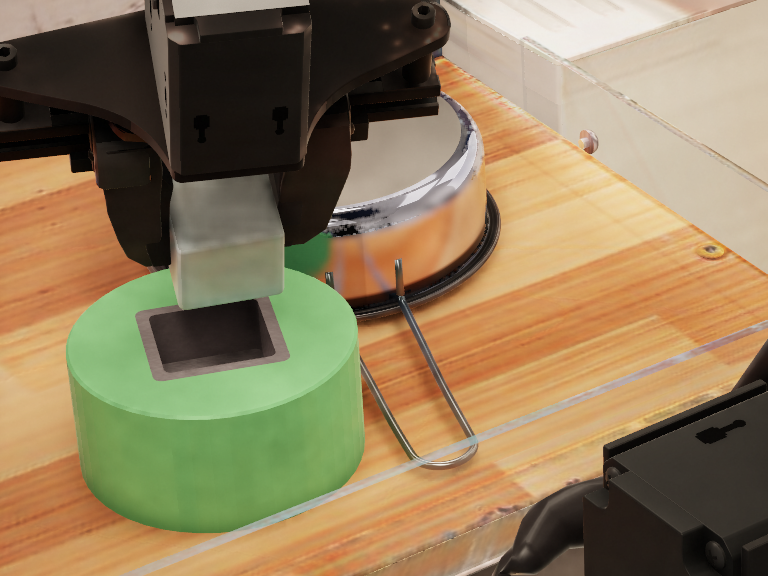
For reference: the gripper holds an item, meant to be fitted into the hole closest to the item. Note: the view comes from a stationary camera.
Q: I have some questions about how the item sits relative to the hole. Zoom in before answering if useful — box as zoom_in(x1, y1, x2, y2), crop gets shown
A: zoom_in(80, 110, 400, 430)
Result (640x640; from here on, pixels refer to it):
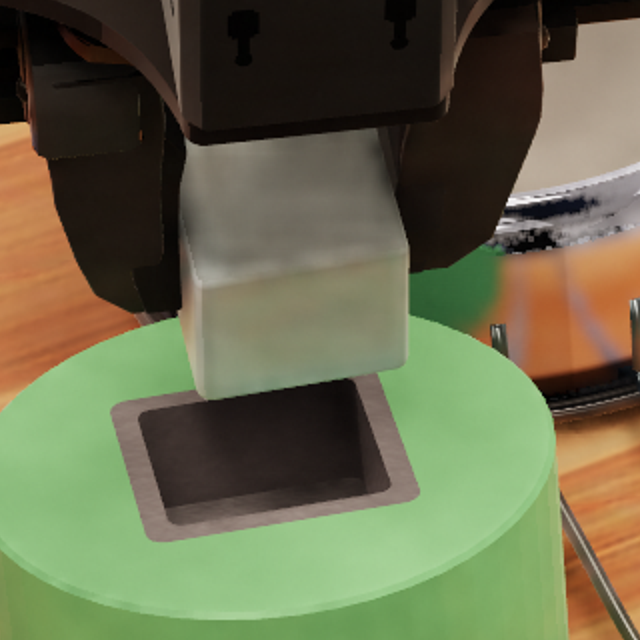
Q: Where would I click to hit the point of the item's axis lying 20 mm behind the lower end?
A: (283, 200)
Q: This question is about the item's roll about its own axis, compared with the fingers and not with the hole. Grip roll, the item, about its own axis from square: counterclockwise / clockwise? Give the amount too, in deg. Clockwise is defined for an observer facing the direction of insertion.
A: Counterclockwise, 4 degrees
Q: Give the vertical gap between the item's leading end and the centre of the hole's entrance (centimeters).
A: 1.69 cm
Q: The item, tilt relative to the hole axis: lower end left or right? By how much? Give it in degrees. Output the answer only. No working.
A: Left, 3 degrees
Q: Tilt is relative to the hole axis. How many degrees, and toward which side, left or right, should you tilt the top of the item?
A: 3 degrees, left
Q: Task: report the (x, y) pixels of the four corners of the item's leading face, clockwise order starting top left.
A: (158, 241), (366, 207), (411, 372), (199, 408)
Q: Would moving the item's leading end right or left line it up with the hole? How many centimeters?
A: Left, 0.41 cm
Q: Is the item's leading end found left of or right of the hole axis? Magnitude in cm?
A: Right, 0.41 cm
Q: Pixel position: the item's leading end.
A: (284, 306)
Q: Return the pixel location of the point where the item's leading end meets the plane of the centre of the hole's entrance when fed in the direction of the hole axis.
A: (295, 428)
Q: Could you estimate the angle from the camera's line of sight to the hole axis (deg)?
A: 58 degrees
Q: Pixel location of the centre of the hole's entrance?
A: (263, 450)
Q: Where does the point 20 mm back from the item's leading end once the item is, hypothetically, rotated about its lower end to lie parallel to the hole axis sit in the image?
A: (269, 157)
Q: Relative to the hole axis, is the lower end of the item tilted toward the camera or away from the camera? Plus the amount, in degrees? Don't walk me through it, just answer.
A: Away, 22 degrees
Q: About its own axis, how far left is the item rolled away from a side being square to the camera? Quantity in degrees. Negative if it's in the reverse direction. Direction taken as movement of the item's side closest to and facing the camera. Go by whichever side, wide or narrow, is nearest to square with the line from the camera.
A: -11
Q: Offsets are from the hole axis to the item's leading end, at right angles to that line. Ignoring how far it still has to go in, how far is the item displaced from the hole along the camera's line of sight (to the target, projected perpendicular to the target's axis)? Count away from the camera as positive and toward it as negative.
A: +4.1 mm
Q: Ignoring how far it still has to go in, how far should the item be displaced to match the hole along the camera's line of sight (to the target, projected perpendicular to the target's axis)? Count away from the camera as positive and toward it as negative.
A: -4.1 mm
